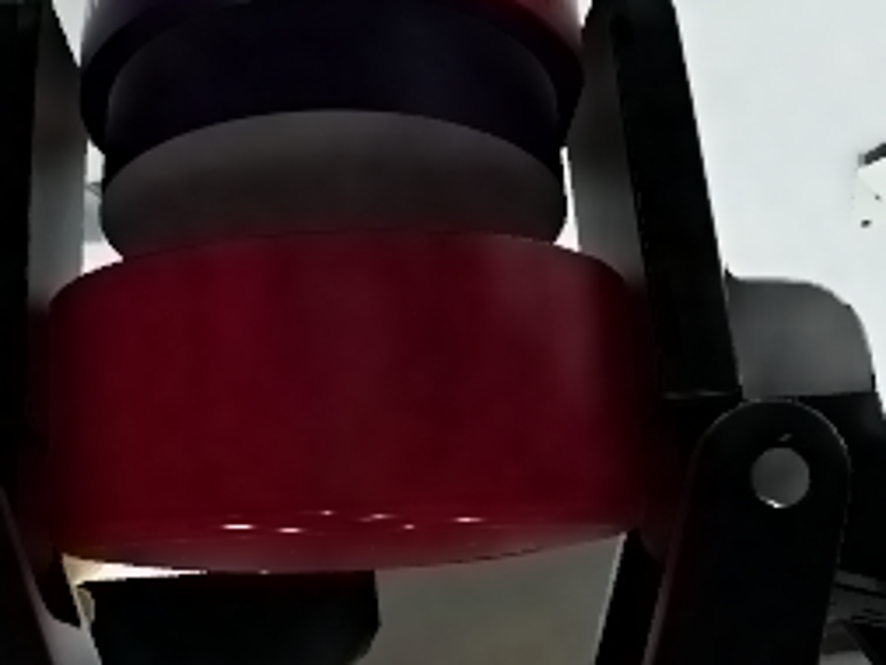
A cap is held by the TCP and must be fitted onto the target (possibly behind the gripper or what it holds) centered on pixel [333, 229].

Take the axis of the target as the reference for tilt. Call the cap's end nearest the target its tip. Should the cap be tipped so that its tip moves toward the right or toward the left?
Its tip should move toward the right.
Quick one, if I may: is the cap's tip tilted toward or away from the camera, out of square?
Toward
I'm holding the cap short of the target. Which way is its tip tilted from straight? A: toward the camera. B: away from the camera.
A
